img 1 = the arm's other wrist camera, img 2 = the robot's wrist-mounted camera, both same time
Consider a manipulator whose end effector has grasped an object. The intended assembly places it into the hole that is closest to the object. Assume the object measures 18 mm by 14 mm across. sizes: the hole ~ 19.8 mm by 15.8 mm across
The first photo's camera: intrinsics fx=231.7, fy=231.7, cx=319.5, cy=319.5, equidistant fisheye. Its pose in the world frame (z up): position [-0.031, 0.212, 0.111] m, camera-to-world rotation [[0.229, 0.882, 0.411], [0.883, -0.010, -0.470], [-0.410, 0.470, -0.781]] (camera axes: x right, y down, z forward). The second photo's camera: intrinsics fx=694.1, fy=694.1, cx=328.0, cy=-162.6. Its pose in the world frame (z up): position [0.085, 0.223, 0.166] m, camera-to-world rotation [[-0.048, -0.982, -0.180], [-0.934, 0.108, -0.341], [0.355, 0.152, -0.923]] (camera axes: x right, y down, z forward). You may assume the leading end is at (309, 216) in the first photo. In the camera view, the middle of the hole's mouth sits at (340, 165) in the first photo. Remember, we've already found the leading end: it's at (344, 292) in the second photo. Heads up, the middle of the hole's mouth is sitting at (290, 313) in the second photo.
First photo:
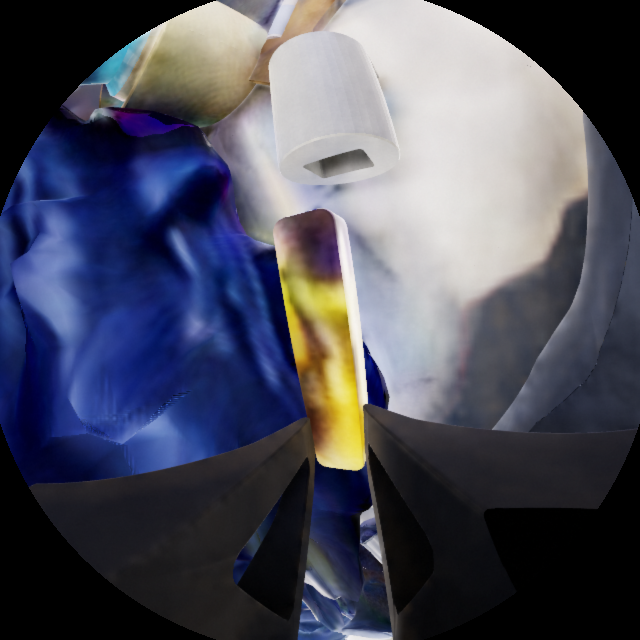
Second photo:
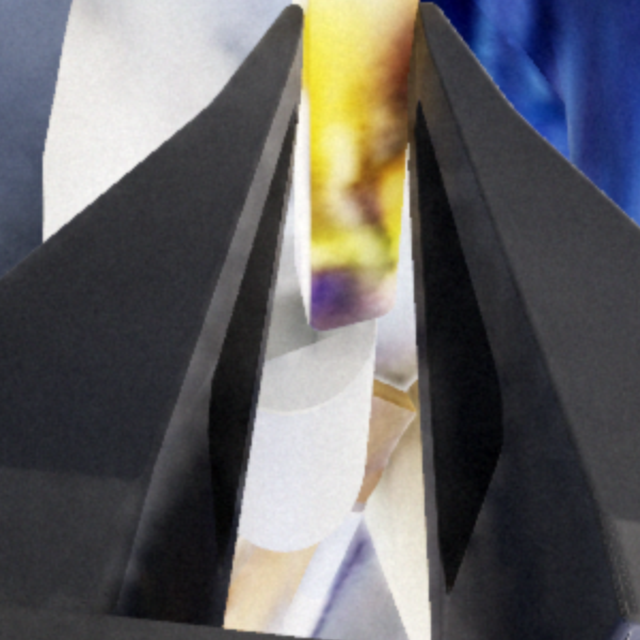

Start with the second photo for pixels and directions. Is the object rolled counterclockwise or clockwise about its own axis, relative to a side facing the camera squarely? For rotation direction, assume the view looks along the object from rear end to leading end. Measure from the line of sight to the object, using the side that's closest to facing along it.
counterclockwise
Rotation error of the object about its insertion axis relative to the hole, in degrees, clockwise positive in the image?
+7
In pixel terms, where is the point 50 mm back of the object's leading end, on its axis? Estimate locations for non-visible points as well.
(349, 107)
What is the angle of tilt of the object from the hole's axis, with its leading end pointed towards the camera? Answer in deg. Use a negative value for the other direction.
-1
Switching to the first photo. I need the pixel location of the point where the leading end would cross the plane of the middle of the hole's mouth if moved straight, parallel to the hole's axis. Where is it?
(301, 161)
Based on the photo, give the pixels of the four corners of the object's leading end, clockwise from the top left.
(272, 219), (328, 204), (342, 214), (294, 225)
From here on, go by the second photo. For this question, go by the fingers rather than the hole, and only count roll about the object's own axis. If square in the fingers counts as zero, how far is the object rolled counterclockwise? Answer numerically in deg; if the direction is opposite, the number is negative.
+17
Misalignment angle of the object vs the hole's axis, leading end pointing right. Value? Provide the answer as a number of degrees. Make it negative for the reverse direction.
+1
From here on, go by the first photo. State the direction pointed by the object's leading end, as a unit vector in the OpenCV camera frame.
[-0.15, -0.97, -0.21]
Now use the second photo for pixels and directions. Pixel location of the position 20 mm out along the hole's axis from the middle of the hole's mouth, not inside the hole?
(291, 250)
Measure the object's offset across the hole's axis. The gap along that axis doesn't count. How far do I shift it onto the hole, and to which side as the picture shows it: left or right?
11.4 mm to the left
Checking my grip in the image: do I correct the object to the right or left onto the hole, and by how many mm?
Left, 11.4 mm
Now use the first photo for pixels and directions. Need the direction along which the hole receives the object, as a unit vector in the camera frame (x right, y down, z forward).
[-0.13, -0.96, -0.23]
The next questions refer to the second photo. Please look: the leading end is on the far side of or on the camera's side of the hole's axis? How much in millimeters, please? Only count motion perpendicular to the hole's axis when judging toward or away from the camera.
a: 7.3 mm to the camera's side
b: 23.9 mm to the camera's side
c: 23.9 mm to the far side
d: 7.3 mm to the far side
a
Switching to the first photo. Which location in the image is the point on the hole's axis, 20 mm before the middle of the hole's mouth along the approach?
(349, 222)
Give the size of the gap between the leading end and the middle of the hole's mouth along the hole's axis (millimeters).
18.0 mm
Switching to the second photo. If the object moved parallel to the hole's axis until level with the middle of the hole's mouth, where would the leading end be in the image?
(340, 349)
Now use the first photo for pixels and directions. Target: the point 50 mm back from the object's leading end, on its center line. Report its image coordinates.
(334, 380)
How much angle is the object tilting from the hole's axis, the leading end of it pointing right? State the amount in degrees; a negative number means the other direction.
-1
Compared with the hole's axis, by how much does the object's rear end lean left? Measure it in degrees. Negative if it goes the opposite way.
-1
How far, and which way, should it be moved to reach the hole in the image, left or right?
11.5 mm right
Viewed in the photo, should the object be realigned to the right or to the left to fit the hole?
Right
